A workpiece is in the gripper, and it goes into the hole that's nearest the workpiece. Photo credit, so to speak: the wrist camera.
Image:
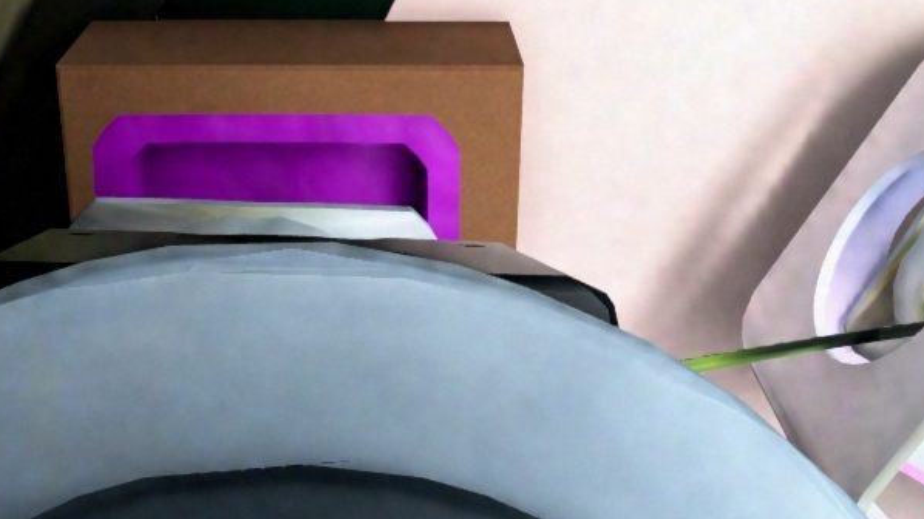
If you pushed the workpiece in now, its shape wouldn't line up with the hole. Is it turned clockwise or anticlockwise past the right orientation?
It's turned clockwise past it.
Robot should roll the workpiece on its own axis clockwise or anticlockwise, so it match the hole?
anticlockwise
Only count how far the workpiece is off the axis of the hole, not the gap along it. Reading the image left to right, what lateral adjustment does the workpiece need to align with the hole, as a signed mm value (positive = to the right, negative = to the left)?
+2 mm
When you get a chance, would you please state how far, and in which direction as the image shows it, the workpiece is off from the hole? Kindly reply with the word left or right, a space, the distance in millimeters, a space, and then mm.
left 2 mm
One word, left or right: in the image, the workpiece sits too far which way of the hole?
left
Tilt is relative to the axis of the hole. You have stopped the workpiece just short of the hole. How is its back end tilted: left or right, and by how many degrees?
Right, 4.0°
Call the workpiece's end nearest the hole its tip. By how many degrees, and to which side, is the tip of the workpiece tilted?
4.0° to the left
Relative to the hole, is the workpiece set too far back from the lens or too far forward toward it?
Too far forward toward the lens, 8 mm.
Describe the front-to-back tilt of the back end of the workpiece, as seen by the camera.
Leaning toward the camera
